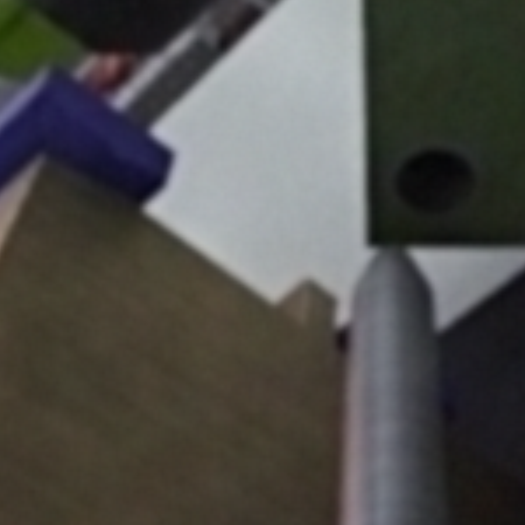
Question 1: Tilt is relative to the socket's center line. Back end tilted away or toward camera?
toward
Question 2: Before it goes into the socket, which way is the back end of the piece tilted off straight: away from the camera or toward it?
The back end is tilted 9° toward the camera.
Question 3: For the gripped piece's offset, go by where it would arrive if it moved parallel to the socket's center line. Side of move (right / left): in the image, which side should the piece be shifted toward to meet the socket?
Right
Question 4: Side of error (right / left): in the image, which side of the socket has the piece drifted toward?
Left
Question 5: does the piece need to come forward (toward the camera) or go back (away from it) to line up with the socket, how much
back, 6.9 mm
